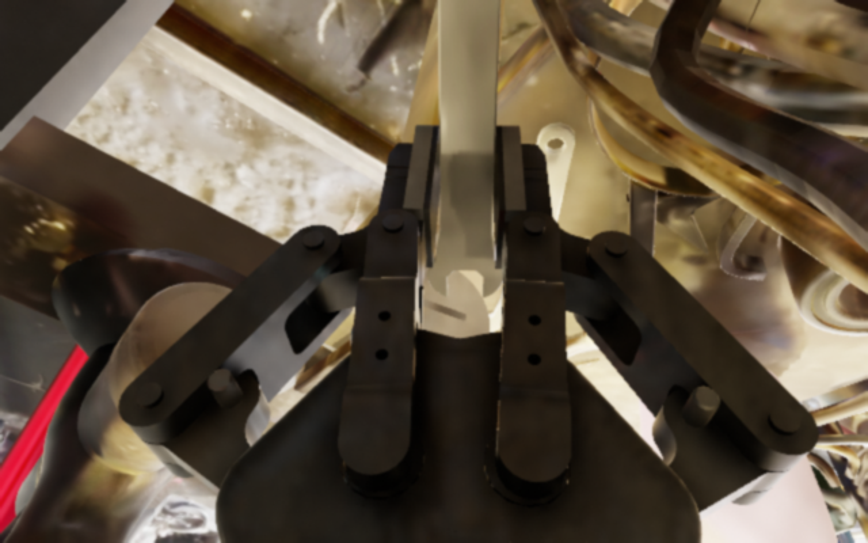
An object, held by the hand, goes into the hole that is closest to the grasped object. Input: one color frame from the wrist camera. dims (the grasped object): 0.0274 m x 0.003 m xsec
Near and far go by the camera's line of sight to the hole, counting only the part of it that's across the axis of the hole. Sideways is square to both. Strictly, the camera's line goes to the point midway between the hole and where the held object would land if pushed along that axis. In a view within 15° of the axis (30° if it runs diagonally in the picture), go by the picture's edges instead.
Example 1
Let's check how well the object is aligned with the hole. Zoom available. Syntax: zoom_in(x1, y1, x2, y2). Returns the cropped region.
zoom_in(250, 0, 780, 530)
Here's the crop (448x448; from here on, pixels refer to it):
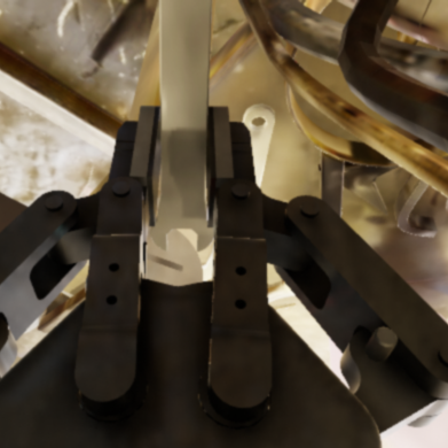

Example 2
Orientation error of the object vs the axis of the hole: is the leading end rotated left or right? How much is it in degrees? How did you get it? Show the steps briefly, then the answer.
Leading end at [182, 249]
50 mm back along its center line: [183, 163]
If it were straight, that would be at [244, 179]
The difference has a component of 56.3 px left
At about 2.69 px/mm, that's 56.3 / 2.69 = 20.9 mm
Its rear end leans asin(20.9 / 50) = 25° that way, so its leading end points right
Final answer: Right, 25°

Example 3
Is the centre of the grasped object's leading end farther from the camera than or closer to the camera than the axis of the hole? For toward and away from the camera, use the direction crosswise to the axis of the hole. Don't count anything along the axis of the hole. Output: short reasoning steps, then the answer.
Leading end at [182, 249], hole at [158, 260]
Gap along the axis ≈ 36.3 mm
Pushed straight in, it lands at [148, 287]
Its miss has a component of 27.8 px closer to the camera
Scale that way ≈ 1.51 px/mm
Offset = 27.8 / 1.51 = 18.4 mm
Final answer: Closer

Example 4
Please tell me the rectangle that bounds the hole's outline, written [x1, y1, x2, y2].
[133, 248, 183, 272]

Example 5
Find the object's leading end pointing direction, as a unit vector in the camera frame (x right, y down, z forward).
[0.03, 0.66, 0.75]
